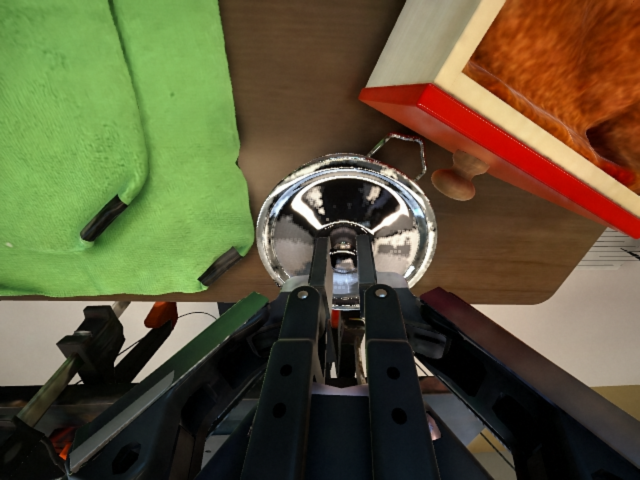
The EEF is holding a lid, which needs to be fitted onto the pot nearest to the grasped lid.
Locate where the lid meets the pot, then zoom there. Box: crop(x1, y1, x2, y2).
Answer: crop(220, 90, 520, 390)
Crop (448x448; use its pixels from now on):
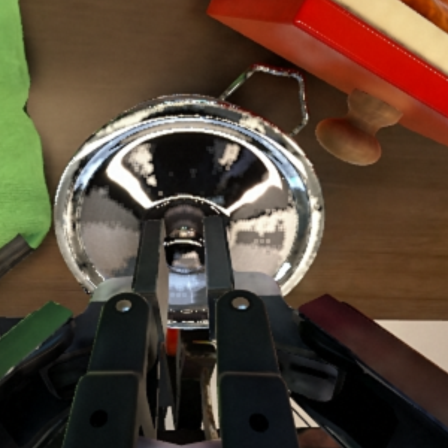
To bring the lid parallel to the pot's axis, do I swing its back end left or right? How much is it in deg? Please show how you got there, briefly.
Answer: Leading end at (184, 233)
10 mm back along its center line: (184, 249)
If it were straight, that would be at (188, 249)
The difference has a component of 3.7 px left
At about 2.85 px/mm, that's 3.7 / 2.85 = 1.3 mm
Its back end leans asin(1.3 / 10) = 7° that way, so its leading end points right
So: 7° right
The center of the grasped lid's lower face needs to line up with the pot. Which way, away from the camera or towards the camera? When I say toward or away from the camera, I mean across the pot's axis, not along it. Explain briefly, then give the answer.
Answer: Leading end at (184, 233), pot at (179, 206)
Gap along the axis ≈ 31.4 mm
Pushed straight on, it lands at (174, 195)
Its miss has a component of 11.7 px towards the camera
Scale that way ≈ 1.92 px/mm
Offset = 11.7 / 1.92 = 6.1 mm
So: away
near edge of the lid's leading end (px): (151, 103)
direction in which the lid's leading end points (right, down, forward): [0.08, -0.53, 0.84]
